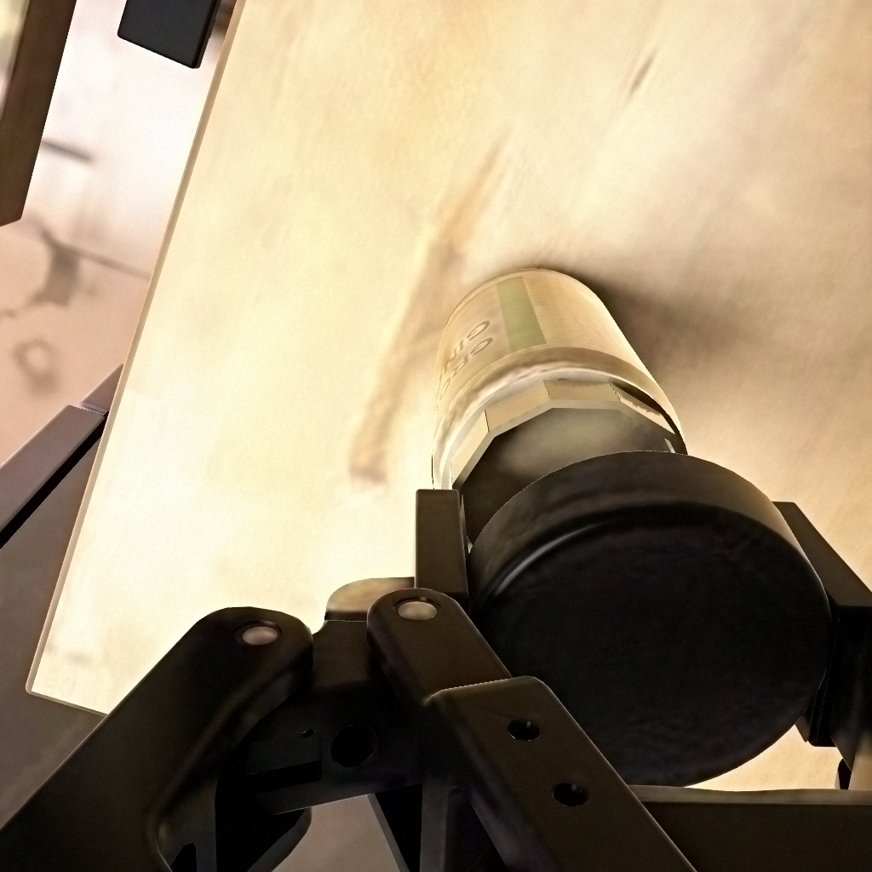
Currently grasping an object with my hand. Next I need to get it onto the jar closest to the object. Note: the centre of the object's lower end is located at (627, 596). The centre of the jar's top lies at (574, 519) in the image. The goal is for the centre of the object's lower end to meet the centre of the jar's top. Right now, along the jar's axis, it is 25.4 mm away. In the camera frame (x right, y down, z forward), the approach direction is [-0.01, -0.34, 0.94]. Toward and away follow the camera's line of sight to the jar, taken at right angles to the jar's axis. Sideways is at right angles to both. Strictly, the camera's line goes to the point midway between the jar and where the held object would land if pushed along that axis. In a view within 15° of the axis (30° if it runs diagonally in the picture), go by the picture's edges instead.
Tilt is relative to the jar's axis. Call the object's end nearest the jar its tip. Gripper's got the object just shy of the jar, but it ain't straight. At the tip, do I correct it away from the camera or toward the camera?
Away
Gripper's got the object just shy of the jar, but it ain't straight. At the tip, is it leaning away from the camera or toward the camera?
Toward
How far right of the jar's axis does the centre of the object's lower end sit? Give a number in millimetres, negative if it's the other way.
3.5
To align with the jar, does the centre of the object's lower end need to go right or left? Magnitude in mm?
3.5 mm left
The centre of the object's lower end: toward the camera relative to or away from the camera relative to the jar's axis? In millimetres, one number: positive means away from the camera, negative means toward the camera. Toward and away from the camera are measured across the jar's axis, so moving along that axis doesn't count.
1.9
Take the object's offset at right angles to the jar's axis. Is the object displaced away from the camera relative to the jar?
Yes
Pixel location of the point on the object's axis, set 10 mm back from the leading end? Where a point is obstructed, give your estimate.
(640, 640)
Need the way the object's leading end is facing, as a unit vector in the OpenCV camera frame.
[-0.01, -0.45, 0.89]
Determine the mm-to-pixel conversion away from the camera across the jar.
5.4
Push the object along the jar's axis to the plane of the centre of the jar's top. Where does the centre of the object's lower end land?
(598, 522)
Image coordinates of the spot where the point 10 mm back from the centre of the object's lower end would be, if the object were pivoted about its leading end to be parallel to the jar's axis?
(641, 632)
